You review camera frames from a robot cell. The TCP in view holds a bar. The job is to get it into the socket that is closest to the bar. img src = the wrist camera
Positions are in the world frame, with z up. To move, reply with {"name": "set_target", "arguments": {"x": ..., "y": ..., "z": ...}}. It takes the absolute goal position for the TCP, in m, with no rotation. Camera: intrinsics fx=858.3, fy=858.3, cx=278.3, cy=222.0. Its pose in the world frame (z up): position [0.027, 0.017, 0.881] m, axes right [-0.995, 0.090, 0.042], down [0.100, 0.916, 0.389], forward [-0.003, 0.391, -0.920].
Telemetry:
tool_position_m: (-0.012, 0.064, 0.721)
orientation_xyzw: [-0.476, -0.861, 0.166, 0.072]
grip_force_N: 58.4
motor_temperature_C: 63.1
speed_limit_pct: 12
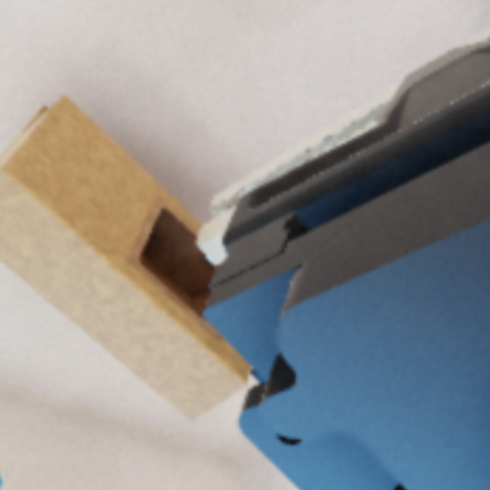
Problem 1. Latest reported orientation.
[-0.476, -0.861, 0.166, 0.072]
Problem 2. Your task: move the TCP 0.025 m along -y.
{"name": "set_target", "arguments": {"x": -0.012, "y": 0.039, "z": 0.721}}
